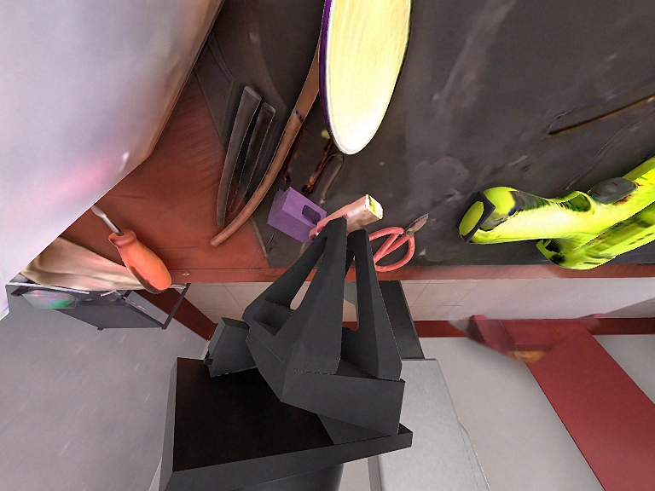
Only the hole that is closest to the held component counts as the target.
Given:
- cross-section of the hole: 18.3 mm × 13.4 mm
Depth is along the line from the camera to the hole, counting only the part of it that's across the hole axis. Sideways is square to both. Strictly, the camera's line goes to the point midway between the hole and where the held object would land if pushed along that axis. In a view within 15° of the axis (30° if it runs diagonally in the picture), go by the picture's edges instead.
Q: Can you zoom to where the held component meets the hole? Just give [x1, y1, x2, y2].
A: [280, 180, 400, 300]
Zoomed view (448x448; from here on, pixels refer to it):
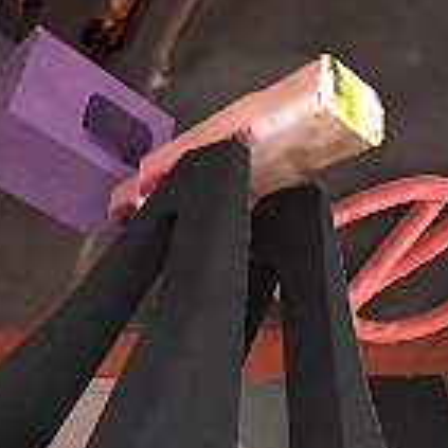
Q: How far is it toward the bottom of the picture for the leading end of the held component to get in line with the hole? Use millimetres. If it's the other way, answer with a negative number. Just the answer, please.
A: -16.3
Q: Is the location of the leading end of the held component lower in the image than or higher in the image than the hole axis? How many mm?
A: 16.3 mm lower
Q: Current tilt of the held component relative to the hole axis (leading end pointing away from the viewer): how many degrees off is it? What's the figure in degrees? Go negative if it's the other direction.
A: 1.0
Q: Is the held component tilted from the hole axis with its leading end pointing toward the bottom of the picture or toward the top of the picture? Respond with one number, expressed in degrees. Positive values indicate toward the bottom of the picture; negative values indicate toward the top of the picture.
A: -0.7
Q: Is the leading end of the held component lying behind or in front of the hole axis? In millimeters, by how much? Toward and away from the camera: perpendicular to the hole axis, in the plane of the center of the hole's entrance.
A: 11.3 mm in front
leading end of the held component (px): (130, 212)
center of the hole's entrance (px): (118, 132)
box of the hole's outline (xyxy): [78, 88, 155, 176]
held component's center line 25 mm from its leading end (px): (207, 172)
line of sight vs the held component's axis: 41.1 degrees
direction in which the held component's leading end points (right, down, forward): [-0.63, 0.27, 0.73]
